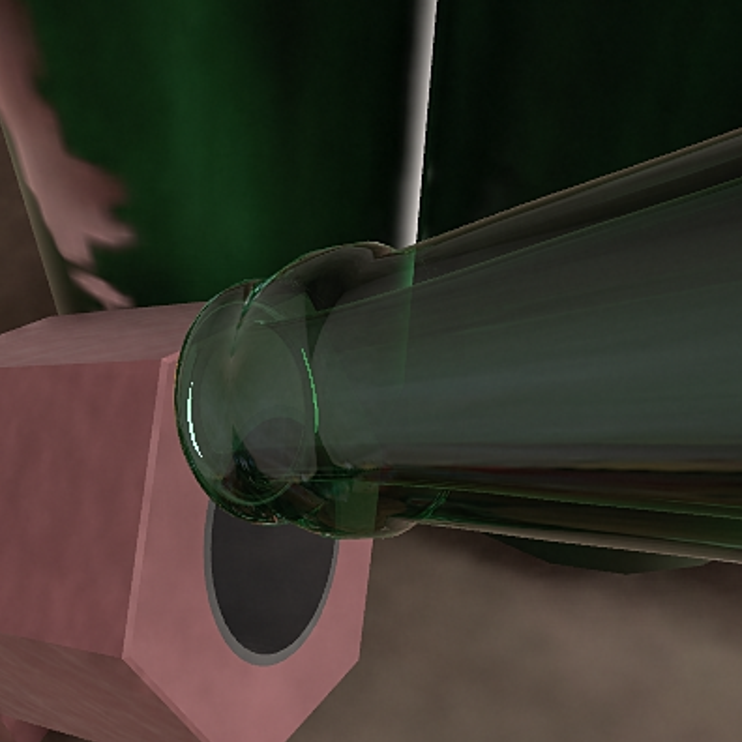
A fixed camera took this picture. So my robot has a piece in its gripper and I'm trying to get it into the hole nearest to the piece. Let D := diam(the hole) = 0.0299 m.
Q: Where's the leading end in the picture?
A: (249, 405)
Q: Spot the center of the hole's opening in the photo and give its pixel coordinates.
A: (279, 536)
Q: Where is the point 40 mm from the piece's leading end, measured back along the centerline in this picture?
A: (633, 365)
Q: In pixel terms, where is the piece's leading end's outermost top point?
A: (249, 288)
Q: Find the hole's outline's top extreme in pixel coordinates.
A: (285, 416)
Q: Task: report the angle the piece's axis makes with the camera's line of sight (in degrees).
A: 50°
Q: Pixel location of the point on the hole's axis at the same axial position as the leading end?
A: (304, 538)
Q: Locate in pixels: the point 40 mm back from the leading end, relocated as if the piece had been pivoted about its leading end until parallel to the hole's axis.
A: (652, 401)
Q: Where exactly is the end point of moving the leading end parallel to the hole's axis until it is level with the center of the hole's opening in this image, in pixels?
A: (222, 405)
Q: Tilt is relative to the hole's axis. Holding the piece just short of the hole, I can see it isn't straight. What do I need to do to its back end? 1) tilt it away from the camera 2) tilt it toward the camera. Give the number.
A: 1
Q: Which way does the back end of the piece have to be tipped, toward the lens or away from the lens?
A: Away from the lens
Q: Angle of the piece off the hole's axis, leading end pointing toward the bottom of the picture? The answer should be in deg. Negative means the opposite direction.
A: 4
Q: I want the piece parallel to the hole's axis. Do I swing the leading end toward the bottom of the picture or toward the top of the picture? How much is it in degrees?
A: Up, 4°
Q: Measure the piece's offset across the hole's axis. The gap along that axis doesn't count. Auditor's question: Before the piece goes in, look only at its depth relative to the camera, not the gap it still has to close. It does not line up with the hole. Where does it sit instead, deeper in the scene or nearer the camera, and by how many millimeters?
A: Nearer the camera, 14.0 mm
